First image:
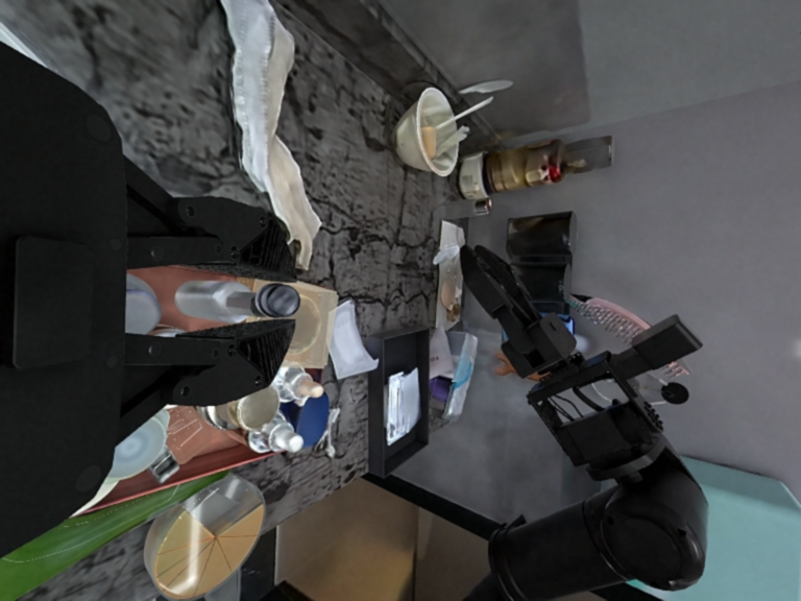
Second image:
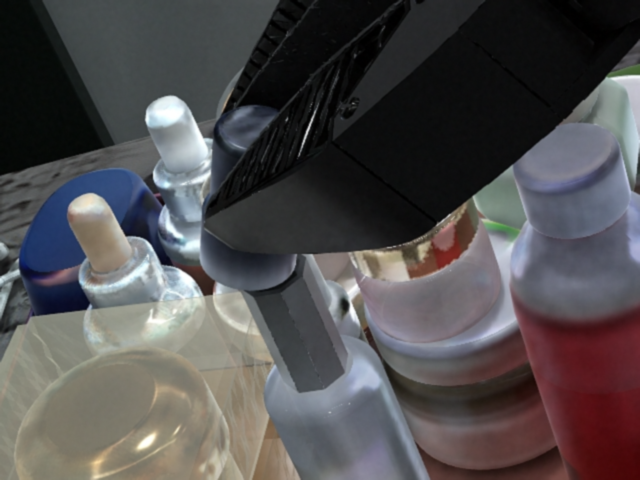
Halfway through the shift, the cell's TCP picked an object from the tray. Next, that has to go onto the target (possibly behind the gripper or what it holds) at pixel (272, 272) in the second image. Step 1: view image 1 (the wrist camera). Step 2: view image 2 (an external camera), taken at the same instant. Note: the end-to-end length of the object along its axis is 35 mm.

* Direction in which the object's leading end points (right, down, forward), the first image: [-0.50, -0.02, 0.87]

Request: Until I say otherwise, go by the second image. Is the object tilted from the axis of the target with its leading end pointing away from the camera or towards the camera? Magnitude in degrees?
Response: Away, 9°

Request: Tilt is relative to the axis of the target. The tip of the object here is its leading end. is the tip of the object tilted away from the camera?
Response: yes
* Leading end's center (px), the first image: (273, 300)
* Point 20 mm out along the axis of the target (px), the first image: (280, 307)
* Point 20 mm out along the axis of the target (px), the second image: (241, 204)
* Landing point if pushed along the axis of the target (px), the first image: (265, 299)
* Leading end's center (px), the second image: (247, 258)
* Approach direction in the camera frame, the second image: [0.31, 0.74, 0.59]

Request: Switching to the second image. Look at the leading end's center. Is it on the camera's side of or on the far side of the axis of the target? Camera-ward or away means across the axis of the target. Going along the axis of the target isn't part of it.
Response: Camera's side

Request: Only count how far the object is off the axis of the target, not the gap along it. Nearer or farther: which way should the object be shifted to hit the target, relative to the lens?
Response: Farther
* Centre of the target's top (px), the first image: (261, 305)

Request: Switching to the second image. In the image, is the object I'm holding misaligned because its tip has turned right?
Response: No

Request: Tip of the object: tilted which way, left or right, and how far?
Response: 22° to the left
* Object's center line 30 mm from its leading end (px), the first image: (282, 301)
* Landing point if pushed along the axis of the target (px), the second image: (260, 285)
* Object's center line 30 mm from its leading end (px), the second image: (256, 147)
